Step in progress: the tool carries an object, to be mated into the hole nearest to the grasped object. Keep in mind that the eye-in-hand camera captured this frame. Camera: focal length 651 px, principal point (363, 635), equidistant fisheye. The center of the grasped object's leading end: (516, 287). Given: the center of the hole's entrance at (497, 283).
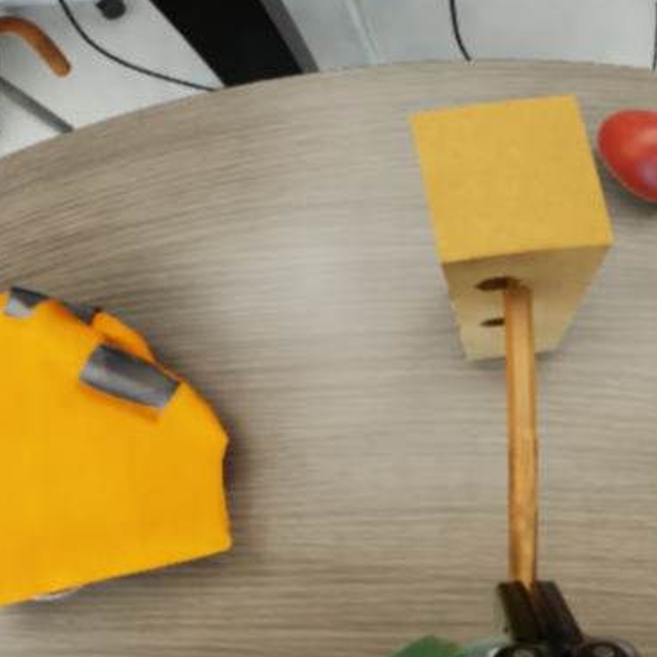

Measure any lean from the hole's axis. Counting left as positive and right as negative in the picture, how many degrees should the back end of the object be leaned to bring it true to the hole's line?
-7°

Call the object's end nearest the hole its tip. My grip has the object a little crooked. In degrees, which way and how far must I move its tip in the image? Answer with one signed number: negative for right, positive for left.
7°

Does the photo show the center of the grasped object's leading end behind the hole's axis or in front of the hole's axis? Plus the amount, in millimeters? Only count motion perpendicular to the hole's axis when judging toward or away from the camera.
behind, 4 mm

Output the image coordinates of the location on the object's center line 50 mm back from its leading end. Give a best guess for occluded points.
(523, 478)

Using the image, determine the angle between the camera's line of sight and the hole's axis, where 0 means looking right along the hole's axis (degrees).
75°

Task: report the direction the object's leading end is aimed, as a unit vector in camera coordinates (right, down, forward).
[-0.04, -0.96, -0.28]

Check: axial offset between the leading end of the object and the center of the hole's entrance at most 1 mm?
yes

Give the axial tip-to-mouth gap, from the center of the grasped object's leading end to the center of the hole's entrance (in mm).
0 mm

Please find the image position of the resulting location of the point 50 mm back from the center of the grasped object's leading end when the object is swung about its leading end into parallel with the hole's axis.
(547, 477)

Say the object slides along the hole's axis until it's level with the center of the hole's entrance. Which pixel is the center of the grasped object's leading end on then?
(516, 285)
